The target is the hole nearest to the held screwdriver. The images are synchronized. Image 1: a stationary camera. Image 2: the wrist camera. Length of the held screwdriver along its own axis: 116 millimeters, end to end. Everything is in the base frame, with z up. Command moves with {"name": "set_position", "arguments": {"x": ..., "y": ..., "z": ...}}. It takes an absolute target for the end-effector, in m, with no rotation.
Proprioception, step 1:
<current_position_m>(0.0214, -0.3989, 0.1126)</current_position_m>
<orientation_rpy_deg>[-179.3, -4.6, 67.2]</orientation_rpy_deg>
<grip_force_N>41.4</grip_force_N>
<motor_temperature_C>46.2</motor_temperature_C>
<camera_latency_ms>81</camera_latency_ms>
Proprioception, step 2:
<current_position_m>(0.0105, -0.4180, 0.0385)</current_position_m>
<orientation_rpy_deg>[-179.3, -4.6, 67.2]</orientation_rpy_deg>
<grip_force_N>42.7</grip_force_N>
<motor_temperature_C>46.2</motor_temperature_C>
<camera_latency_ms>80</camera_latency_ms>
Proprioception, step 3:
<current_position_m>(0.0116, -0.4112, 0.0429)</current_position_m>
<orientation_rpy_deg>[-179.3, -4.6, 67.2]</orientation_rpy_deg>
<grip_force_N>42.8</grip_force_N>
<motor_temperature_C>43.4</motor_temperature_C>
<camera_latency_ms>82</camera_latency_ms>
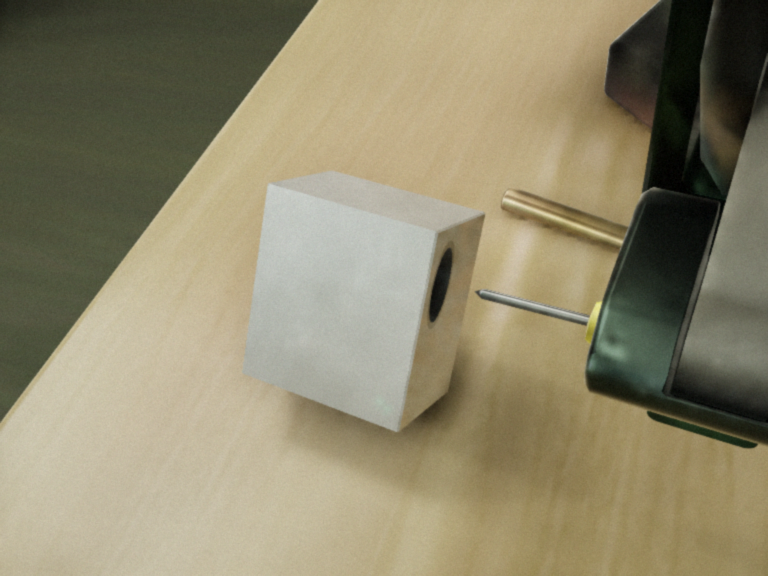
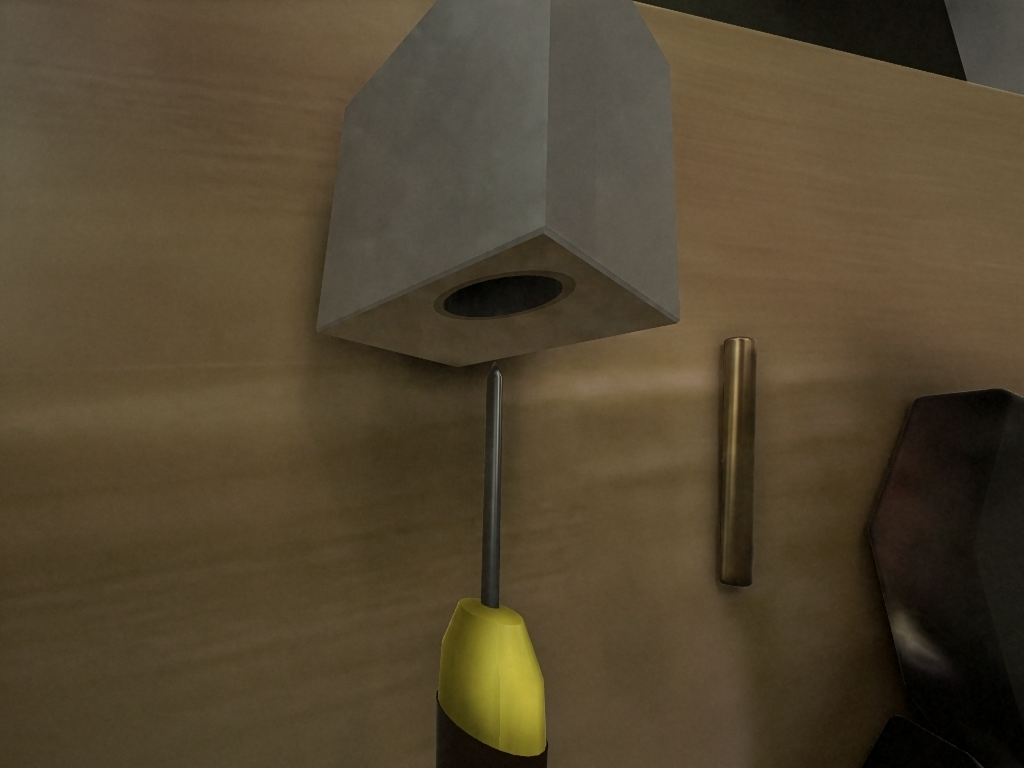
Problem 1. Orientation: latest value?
[-179.3, -4.6, 67.2]

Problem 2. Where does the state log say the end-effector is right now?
(0.0116, -0.4112, 0.0429)

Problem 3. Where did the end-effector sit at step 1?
(0.0214, -0.3989, 0.1126)
